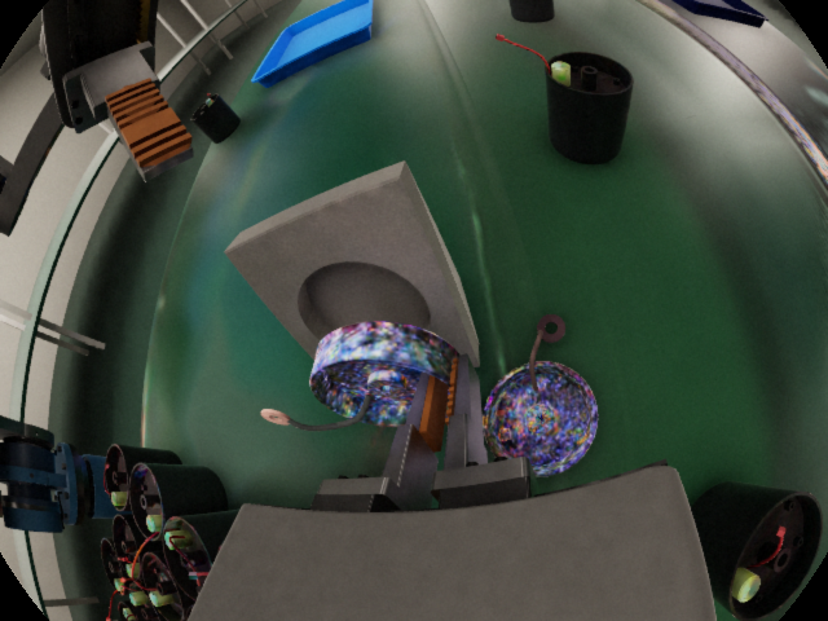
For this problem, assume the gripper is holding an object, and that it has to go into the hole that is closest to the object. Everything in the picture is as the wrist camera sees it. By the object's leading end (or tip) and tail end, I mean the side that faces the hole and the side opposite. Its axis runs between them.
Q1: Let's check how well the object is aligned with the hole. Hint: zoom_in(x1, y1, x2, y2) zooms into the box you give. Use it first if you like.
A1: zoom_in(140, 170, 510, 540)
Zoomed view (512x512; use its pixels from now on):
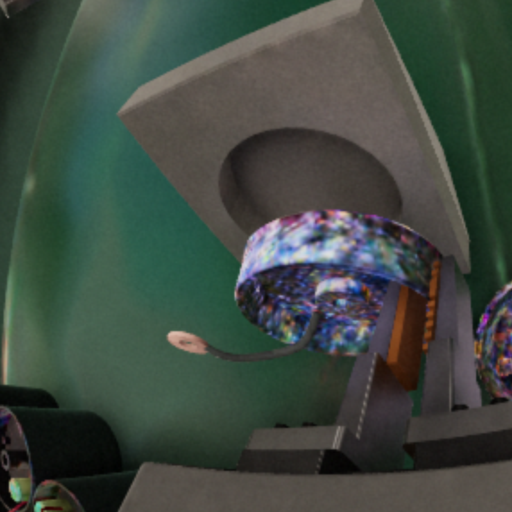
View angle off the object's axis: 58.9°
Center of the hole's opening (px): x=307, y=204
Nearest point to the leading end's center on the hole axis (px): x=291, y=268
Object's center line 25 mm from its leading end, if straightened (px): x=336, y=329
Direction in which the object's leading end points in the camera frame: [0.06, -0.75, 0.66]
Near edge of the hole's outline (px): x=320, y=130
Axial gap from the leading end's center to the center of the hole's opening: 33.8 mm
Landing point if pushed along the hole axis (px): x=356, y=204
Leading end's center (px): x=345, y=270
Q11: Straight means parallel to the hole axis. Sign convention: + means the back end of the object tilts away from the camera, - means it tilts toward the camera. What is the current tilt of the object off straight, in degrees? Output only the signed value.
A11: +4.3
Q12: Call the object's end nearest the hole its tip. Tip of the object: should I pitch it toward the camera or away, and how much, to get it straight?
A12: Away, 4.3°
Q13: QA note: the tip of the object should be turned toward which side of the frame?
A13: Right
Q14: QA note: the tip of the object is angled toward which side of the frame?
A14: Left
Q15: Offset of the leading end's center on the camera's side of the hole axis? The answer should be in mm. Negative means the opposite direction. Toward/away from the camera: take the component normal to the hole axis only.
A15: 6.5
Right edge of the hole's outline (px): x=399, y=224
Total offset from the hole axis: 20.9 mm
